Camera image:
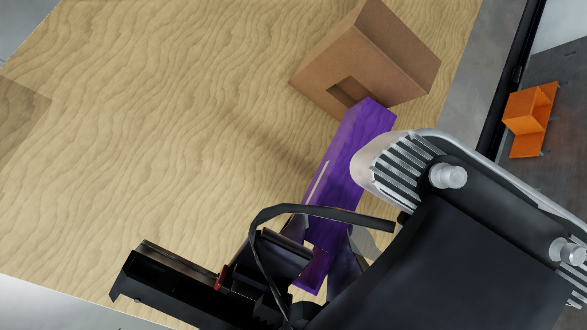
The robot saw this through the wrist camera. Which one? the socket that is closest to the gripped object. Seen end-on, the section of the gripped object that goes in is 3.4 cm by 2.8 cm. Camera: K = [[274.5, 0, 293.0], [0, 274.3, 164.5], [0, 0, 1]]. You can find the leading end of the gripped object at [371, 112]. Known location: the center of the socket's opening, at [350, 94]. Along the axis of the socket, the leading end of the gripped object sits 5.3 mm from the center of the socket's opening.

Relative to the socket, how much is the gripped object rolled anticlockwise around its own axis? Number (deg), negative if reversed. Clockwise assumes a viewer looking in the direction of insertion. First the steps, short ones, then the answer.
Across its leading end, its midline runs from [356, 103] to [385, 121]
Matched to the socket, that would run from [358, 102] to [383, 122]
So it's rolled about 9° anticlockwise
Final answer: 9

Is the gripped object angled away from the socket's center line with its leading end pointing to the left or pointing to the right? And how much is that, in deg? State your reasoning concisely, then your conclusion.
Leading end at [371, 112]
50 mm back along its center line: [345, 166]
If it were straight, that would be at [345, 166]
The difference has a component of 0.5 px to the left
At about 1.35 px/mm, that's 0.5 / 1.35 = 0.4 mm
Its rear end leans asin(0.4 / 50) = 0° that way
Final answer: 0°

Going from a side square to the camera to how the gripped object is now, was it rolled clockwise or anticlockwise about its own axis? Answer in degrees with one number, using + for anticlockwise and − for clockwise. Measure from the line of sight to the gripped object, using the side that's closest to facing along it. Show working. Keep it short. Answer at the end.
Across its leading end, its midline runs from [356, 103] to [385, 121]
Square to the camera, that would run from [354, 105] to [387, 119]
So it's rolled about 20° clockwise
Final answer: -20

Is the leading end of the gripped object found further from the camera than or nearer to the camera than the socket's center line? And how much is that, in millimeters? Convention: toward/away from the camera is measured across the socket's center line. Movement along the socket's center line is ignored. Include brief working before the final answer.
Leading end at [371, 112], socket at [350, 94]
Gap along the axis ≈ 5.3 mm
Pushed straight in, it lands at [373, 107]
Its miss has a component of 2.7 px further from the camera
Scale that way ≈ 0.7 px/mm
Offset = 2.7 / 0.7 = 3.9 mm
Final answer: 3.9 mm further

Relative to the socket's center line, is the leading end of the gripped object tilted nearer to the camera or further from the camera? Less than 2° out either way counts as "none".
none
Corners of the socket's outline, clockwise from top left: [325, 90], [350, 74], [379, 99], [351, 110]
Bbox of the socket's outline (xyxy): [325, 74, 379, 110]
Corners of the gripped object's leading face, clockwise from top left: [347, 110], [368, 95], [398, 115], [373, 127]
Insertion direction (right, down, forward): [0.45, -0.86, 0.25]
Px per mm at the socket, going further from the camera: 0.7
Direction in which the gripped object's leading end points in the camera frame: [0.46, -0.86, 0.24]
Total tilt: 1°
